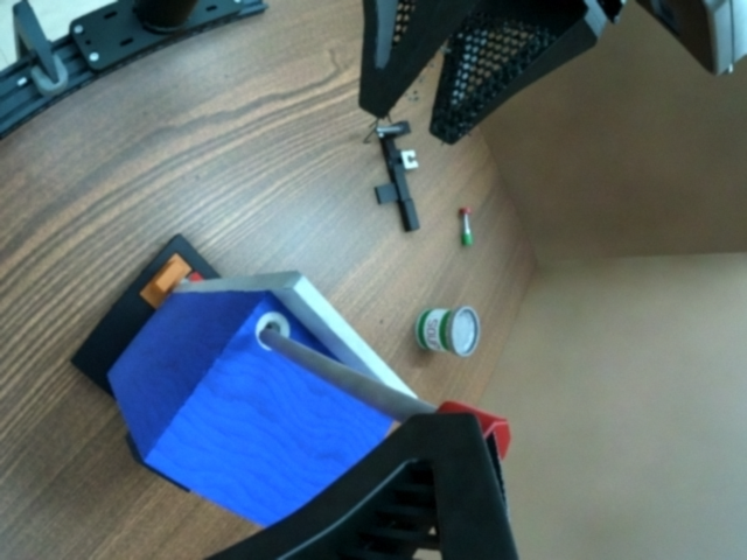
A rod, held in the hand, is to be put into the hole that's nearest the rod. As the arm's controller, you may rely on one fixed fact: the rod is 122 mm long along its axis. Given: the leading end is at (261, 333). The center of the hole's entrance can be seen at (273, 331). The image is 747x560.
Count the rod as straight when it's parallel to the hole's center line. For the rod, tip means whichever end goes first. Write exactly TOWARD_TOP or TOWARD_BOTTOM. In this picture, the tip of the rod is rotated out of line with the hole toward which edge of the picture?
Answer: TOWARD_TOP
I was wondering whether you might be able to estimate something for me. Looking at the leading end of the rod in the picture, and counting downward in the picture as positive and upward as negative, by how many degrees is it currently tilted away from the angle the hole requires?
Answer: -8°
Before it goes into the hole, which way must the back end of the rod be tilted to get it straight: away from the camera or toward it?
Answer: The back end must be tilted 3° away from the camera.
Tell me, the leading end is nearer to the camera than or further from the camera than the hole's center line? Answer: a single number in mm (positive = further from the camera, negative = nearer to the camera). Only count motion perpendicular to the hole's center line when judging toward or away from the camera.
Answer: -8.2
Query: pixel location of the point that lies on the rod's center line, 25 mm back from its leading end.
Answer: (285, 347)
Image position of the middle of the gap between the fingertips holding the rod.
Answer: (452, 436)
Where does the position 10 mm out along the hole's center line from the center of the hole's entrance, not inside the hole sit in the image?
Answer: (283, 332)
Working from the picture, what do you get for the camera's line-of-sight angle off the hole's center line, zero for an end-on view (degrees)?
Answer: 29
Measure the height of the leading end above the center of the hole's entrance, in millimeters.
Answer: 4.9
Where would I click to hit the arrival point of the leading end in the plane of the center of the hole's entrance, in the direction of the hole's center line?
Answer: (257, 332)
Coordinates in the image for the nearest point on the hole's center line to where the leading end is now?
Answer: (278, 332)
